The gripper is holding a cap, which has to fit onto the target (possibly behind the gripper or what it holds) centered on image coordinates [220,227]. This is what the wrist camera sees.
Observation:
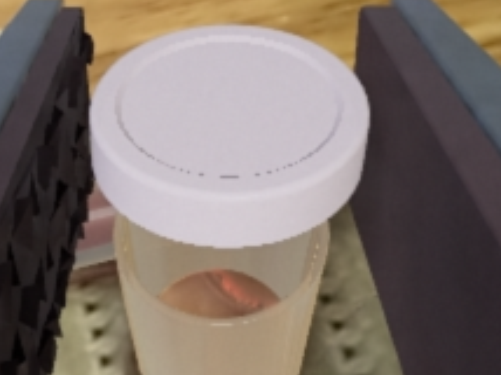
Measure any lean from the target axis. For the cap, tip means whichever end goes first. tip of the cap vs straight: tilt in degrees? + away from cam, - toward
-14°

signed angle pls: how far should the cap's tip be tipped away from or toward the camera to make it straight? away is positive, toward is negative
+14°
